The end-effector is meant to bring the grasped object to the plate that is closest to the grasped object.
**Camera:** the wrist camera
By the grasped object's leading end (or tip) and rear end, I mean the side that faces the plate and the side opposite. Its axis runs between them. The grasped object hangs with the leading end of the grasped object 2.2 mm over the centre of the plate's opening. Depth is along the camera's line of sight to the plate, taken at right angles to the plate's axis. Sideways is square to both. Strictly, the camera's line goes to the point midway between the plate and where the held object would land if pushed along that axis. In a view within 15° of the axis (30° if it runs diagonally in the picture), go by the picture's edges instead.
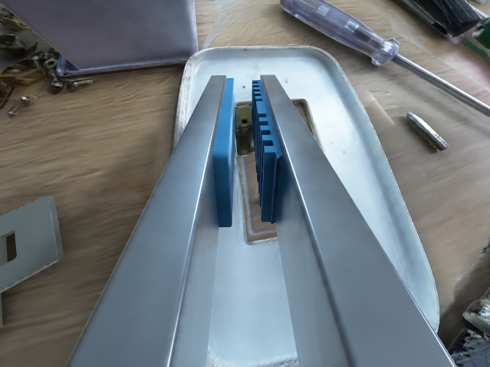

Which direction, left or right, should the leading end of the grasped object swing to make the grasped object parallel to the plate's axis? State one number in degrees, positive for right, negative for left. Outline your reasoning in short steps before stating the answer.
Leading end at (243, 134)
10 mm back along its center line: (245, 125)
If it were straight, that would be at (245, 124)
The difference has a component of 0.5 px right
At about 2.55 px/mm, that's 0.5 / 2.55 = 0.2 mm
Its rear end leans asin(0.2 / 10) = 1° that way, so its leading end points left
Answer: 1
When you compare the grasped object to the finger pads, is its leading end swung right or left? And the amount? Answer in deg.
left, 5°
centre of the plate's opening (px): (285, 154)
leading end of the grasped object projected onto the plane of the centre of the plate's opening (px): (242, 135)
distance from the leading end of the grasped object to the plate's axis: 20.0 mm
